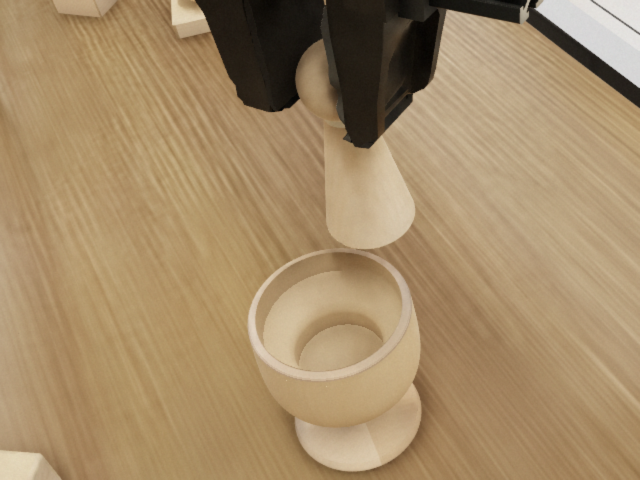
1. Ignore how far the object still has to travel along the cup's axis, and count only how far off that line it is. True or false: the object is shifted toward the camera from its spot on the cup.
False
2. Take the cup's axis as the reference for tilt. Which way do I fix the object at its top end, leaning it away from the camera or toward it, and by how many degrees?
Away from the camera, 2°
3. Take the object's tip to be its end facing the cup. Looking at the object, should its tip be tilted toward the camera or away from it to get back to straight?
toward
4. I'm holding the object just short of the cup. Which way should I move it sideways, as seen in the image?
Left.
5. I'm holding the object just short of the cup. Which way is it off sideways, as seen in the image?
Right.
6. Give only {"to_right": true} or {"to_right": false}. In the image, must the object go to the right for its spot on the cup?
{"to_right": false}
